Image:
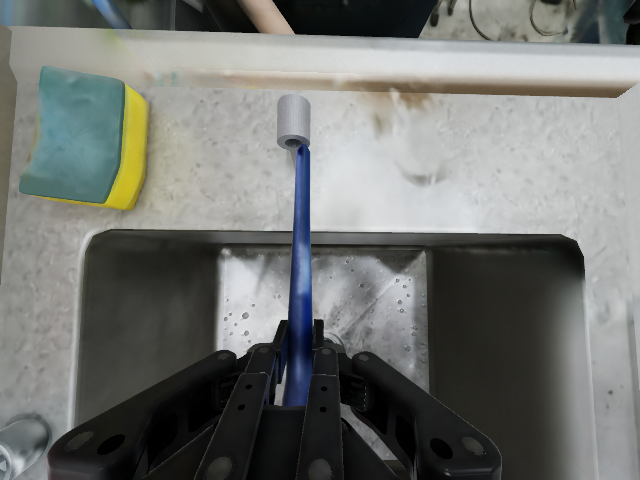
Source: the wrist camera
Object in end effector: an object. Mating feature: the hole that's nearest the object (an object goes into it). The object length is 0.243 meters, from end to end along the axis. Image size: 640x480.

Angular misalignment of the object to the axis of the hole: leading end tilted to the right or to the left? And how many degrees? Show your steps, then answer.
Leading end at (303, 145)
50 mm back along its center line: (302, 216)
If it were straight, that would be at (302, 216)
The difference has a component of 0.4 px to the left
At about 1.44 px/mm, that's 0.4 / 1.44 = 0.3 mm
Its tail end leans asin(0.3 / 50) = 0° that way
Answer: 0°
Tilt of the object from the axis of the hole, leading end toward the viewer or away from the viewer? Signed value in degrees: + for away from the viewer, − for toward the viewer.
-1
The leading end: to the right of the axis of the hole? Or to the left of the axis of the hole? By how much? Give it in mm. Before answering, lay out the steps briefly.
Leading end at (303, 145), hole at (293, 143)
Gap along the axis ≈ 1.7 mm
Pushed straight in, it lands at (303, 143)
Its miss has a component of 9.8 px to the right
Scale that way ≈ 1.43 px/mm
Offset = 9.8 / 1.43 = 6.9 mm
Answer: 6.9 mm right
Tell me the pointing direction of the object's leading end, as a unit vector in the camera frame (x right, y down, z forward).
[0.01, -1.00, 0.03]
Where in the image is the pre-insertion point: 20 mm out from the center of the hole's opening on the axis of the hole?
(293, 171)
